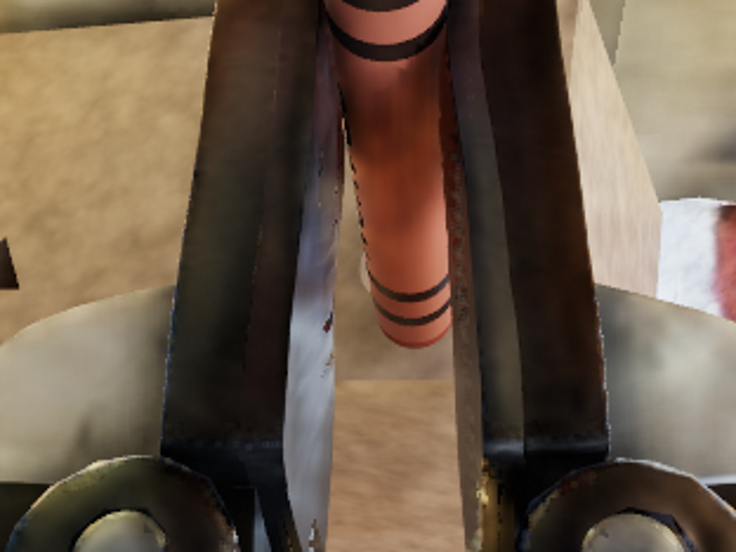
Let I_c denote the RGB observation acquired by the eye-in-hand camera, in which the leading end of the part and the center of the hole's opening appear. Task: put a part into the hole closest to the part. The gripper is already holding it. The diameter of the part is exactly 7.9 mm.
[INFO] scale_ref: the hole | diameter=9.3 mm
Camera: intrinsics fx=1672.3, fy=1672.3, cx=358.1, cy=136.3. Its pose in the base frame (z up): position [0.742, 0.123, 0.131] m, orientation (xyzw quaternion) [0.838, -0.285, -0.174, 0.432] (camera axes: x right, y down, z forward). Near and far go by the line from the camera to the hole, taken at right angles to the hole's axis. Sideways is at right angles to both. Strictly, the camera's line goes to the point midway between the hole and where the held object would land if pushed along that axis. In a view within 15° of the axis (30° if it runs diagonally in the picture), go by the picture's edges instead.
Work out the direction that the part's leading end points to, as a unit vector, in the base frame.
[-0.58, -0.80, -0.16]

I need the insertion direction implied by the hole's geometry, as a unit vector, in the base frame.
[-0.35, -0.94, 0.00]

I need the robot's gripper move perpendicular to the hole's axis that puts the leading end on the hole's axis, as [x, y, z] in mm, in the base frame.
[-2.5, 0.9, -8.3]

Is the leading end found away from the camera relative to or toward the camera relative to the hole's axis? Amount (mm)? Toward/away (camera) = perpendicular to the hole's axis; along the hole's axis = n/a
toward, 9 mm

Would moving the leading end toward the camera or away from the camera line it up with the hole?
away

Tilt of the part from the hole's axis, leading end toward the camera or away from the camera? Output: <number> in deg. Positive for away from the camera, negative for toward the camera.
15.9

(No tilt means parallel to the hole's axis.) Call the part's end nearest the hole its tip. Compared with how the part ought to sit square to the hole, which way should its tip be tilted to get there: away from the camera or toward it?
Toward it

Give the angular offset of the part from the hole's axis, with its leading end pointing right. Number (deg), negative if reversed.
-8.8
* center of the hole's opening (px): (403, 261)
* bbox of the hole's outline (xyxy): [359, 222, 446, 301]
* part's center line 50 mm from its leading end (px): (393, 80)
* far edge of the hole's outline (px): (383, 230)
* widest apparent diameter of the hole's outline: 91 px
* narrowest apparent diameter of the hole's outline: 74 px
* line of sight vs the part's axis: 19.3°
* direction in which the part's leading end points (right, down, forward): [0.06, 0.43, 0.90]
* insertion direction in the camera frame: [0.32, 0.55, 0.77]
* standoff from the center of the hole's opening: 3 mm
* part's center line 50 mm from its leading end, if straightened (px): (219, 1)
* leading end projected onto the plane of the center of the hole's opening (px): (425, 330)
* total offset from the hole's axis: 9 mm
